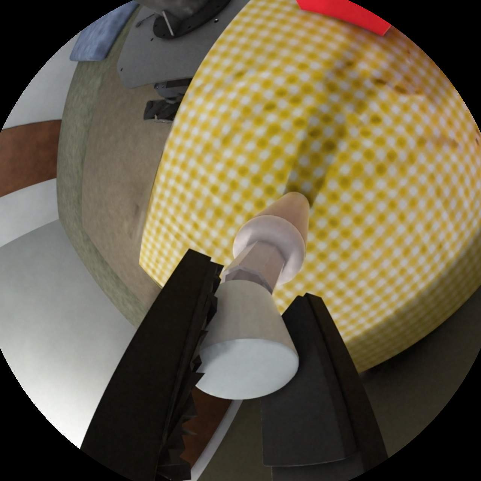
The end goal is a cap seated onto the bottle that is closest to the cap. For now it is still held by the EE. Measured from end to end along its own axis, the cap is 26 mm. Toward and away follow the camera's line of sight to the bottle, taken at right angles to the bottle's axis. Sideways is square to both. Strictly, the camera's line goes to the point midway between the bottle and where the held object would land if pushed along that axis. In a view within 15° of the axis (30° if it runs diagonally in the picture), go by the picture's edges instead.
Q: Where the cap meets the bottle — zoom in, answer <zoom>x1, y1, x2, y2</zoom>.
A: <zoom>110, 200, 320, 410</zoom>
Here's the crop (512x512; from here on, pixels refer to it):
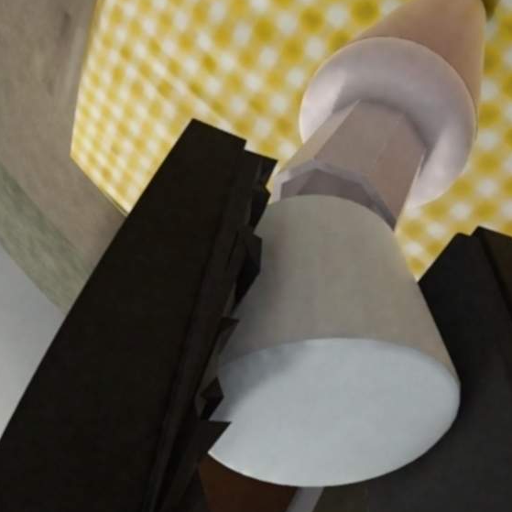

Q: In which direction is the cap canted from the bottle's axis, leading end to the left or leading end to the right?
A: left

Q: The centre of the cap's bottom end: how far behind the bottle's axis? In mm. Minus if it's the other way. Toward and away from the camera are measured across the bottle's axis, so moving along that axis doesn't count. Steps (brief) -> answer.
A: Leading end at [311, 276], bottle at [328, 220]
Gap along the axis ≈ 8.4 mm
Pushed straight on, it lands at [333, 239]
Its miss has a component of 14.1 px away from the viewer
Scale that way ≈ 4.73 px/mm
Offset = 14.1 / 4.73 = 3.0 mm
=> 3.0

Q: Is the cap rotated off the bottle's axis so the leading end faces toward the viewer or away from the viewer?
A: away
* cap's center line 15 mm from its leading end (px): [318, 352]
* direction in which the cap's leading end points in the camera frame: [-0.06, -0.22, 0.97]
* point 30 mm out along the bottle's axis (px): [221, 382]
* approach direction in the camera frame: [0.38, -0.37, 0.85]
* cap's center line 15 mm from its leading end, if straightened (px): [261, 358]
